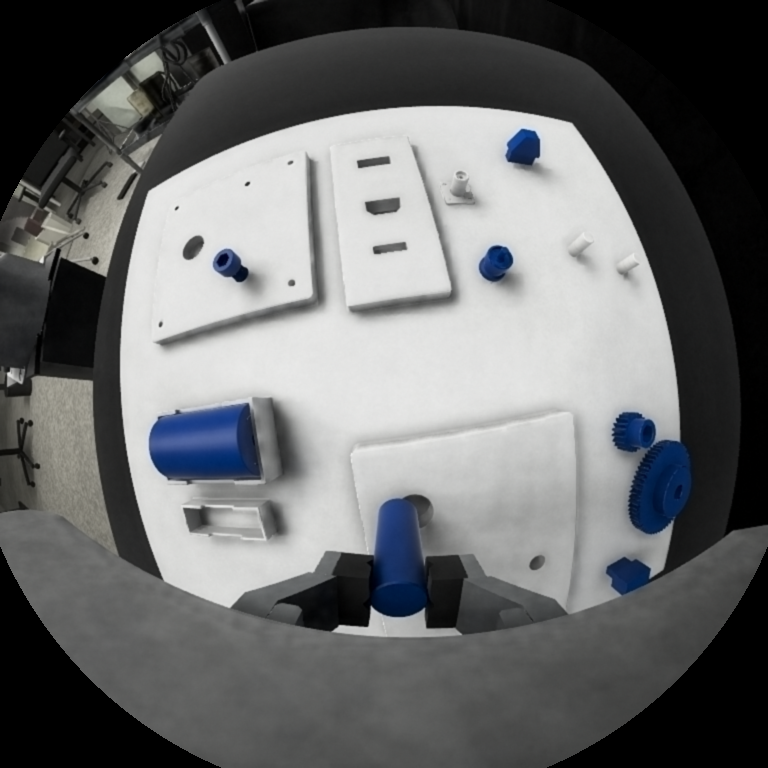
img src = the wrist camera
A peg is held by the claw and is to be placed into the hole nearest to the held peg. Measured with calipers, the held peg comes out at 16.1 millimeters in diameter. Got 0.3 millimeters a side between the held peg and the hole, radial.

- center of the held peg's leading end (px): [397, 514]
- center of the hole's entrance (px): [414, 512]
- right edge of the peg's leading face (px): [417, 513]
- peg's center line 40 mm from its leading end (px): [398, 580]
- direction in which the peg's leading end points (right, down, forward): [0.03, -0.09, 1.00]
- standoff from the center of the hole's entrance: 5.8 mm
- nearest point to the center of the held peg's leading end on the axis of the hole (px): [415, 517]
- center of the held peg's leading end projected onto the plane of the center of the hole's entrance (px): [397, 509]

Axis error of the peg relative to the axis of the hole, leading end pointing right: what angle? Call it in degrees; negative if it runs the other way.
0

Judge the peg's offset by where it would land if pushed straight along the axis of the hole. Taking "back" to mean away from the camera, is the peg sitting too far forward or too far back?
too far forward

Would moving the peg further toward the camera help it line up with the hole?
No

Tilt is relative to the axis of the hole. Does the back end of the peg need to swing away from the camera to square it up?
No
